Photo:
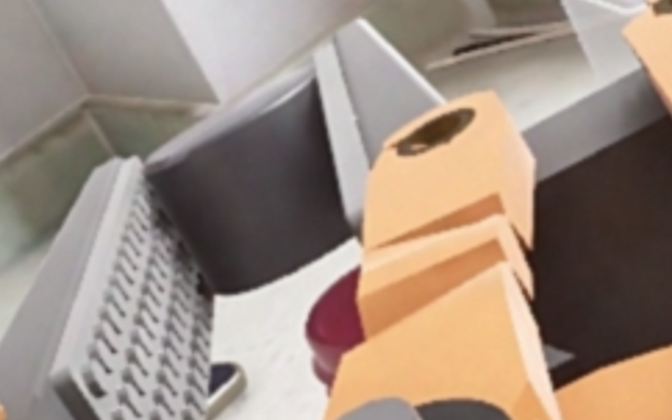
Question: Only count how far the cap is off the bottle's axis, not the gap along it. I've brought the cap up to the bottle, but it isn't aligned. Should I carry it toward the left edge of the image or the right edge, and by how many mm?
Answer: The right edge, 5.6 mm

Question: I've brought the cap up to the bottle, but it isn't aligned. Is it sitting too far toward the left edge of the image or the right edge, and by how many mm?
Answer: The left edge, 5.6 mm

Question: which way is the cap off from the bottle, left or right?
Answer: left

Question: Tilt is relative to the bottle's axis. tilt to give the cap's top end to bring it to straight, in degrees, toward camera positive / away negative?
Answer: +11°

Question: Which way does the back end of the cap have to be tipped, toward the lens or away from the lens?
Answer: Toward the lens

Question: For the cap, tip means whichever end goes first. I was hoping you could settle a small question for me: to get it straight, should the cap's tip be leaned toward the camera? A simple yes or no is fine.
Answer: No

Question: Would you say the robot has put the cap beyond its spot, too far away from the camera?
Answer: Yes

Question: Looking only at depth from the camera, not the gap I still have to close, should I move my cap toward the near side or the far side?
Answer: Toward the near side.
